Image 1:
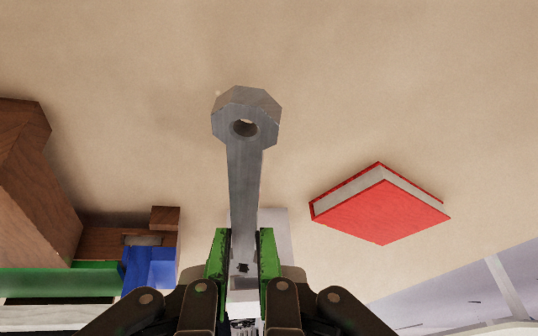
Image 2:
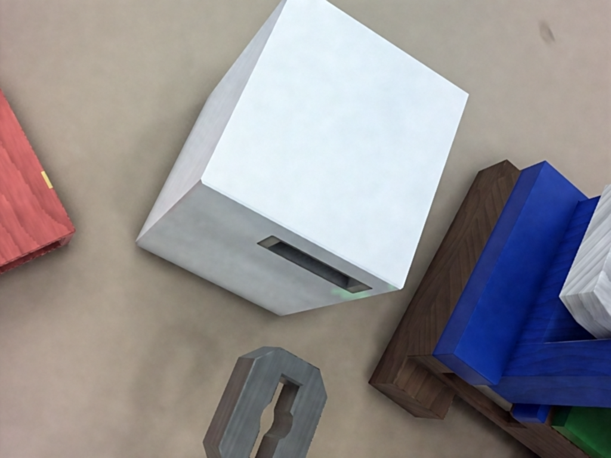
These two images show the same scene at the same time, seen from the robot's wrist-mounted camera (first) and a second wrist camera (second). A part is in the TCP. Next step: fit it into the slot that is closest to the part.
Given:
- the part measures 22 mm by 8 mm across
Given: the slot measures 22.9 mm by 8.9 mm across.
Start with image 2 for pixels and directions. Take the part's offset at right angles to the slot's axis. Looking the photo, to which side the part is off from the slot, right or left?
Right

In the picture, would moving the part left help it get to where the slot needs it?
Yes

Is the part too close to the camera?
No.

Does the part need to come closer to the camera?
Yes.

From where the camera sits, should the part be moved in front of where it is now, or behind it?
in front
